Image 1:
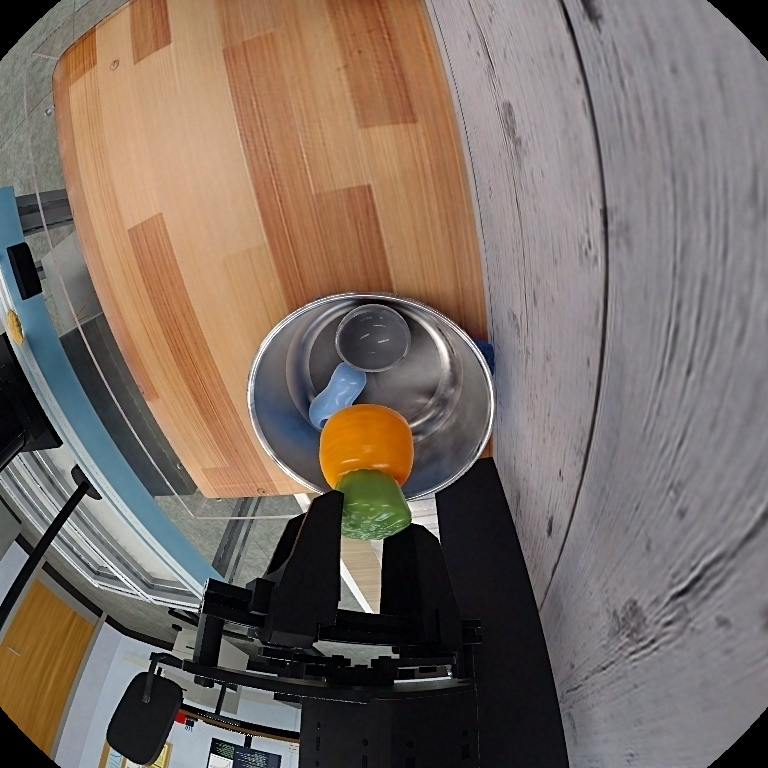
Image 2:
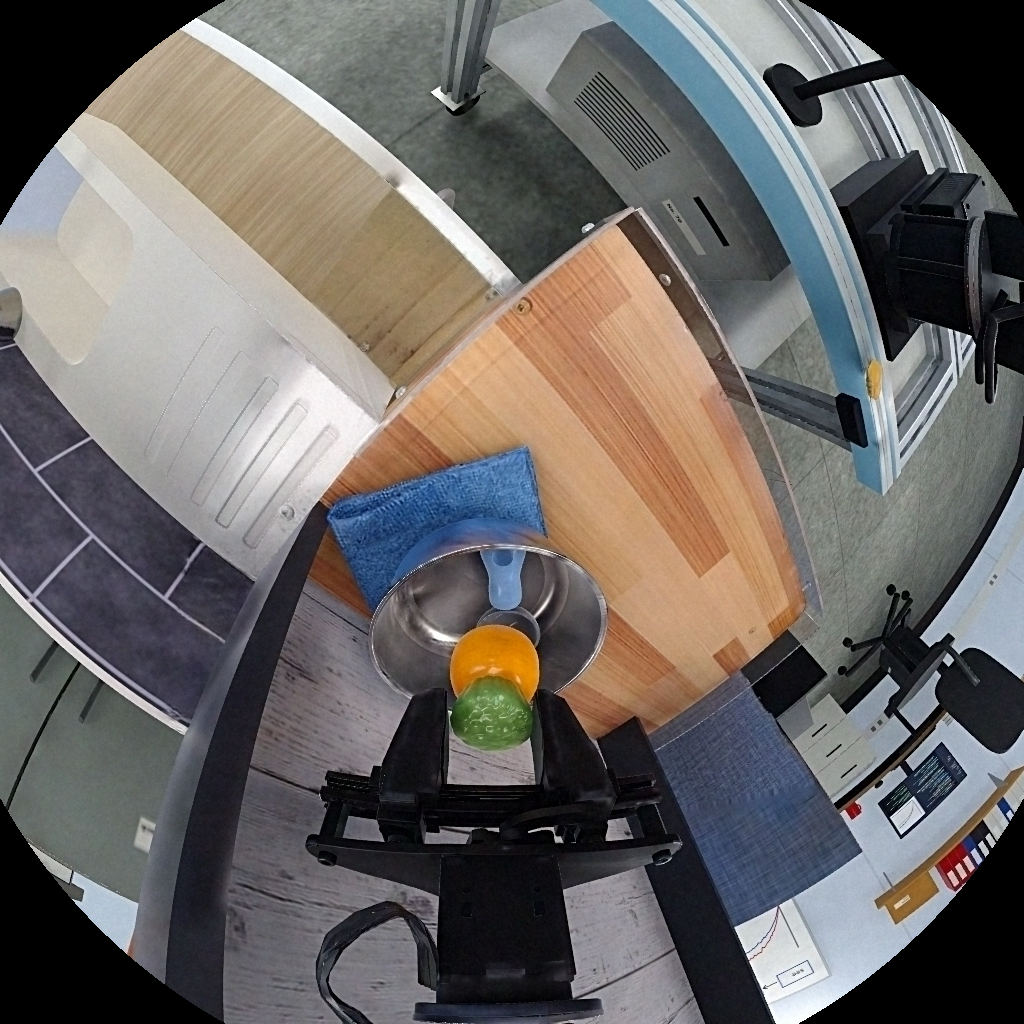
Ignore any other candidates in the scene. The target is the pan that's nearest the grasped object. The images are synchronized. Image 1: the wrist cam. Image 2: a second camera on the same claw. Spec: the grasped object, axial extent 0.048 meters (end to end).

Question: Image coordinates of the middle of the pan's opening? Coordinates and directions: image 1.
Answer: (368, 419)

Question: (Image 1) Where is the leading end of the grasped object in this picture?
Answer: (366, 429)

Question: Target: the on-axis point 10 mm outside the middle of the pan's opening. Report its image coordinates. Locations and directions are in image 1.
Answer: (366, 433)

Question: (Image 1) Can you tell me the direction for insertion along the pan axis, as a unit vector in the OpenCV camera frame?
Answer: [0.02, -0.49, 0.87]

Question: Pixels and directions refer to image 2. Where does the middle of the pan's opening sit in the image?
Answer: (493, 647)

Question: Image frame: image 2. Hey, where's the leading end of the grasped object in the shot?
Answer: (495, 654)

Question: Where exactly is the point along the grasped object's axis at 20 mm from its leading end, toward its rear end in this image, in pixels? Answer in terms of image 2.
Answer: (494, 683)

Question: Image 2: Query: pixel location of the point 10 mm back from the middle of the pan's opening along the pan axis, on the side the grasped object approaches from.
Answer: (496, 662)

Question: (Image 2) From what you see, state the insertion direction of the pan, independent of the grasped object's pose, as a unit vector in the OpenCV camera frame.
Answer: [-0.18, -0.46, 0.87]

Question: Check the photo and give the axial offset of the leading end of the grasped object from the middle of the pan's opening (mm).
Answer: 5.9 mm

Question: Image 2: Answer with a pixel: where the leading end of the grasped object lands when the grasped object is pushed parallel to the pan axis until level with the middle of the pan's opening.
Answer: (493, 645)

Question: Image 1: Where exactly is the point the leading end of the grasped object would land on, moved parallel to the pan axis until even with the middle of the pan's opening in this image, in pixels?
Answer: (367, 421)

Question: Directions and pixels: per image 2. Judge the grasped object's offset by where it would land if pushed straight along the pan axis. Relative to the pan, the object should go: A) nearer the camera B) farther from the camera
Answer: B

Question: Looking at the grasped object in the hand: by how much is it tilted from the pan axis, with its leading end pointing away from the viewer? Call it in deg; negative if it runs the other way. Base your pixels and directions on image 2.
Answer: 11
